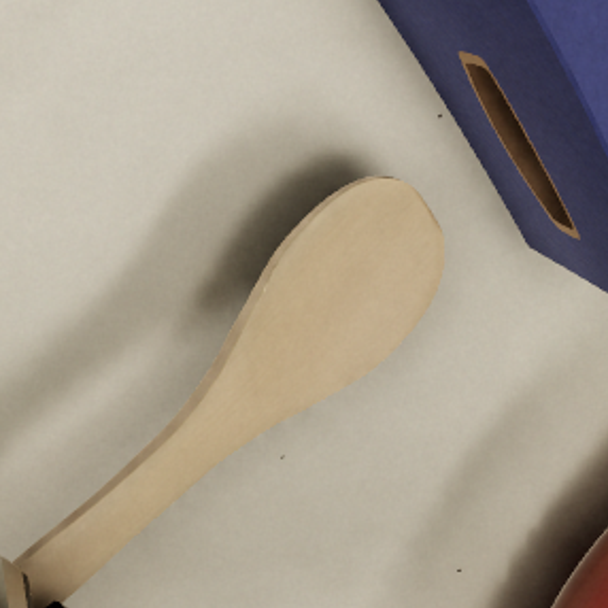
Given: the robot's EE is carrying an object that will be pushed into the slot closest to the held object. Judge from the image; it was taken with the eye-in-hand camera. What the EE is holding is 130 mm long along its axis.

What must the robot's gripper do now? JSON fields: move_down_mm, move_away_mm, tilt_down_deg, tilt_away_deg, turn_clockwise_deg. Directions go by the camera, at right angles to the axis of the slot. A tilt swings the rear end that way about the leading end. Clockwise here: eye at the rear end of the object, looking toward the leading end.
{"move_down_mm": 3.4, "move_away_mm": -3.2, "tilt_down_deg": -4, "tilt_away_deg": 6, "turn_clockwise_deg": 0}
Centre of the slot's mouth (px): [518, 147]
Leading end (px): [426, 205]
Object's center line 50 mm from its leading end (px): [211, 425]
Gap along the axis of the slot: 17.7 mm
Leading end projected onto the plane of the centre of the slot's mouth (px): [500, 136]
